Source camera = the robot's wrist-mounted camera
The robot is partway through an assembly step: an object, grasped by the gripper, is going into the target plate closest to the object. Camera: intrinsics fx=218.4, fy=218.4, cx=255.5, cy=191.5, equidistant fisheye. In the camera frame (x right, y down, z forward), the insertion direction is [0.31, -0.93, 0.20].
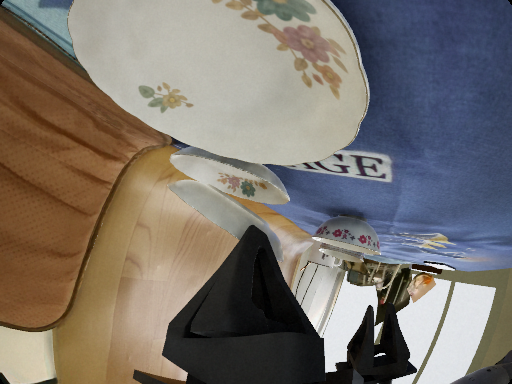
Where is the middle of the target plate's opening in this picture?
(228, 182)

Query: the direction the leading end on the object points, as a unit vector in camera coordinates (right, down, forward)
[0.54, -0.82, 0.15]

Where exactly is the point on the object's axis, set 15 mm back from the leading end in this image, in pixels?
(227, 219)

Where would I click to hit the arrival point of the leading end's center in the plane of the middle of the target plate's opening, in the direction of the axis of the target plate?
(244, 185)

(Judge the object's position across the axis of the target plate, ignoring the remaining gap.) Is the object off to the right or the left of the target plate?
It's off to the right.

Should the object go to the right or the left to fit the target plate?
It should go to the left.

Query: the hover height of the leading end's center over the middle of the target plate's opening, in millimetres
17.2 mm

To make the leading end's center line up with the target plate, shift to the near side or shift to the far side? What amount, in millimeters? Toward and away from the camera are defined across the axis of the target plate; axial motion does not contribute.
Hard to tell from this view: probably between 3.0 mm to the near side and 15.0 mm to the far side. I'd look again from closer, or from another side.

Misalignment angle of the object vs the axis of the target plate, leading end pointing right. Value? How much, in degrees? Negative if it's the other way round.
15

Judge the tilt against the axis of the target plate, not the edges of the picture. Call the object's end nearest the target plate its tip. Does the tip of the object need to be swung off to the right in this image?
No.

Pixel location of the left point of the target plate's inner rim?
(172, 163)

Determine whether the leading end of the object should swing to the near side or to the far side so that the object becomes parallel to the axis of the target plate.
Far side

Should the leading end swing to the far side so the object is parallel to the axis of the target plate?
Yes

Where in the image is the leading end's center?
(237, 204)
